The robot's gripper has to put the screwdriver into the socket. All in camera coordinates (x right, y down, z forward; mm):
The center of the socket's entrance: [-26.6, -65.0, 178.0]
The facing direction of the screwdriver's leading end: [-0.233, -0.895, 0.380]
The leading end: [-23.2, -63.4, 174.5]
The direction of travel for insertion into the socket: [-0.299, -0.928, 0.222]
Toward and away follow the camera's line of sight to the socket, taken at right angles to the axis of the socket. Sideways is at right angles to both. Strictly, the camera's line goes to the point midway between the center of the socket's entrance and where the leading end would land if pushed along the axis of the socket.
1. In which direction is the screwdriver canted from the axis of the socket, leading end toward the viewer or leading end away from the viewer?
away
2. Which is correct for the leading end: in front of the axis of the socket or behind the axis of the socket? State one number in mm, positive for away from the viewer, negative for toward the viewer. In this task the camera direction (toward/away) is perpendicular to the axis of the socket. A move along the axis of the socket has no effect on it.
-2.9
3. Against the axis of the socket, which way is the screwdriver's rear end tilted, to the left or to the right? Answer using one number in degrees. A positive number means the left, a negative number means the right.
3
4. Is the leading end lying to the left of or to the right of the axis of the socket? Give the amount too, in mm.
2.6 mm right
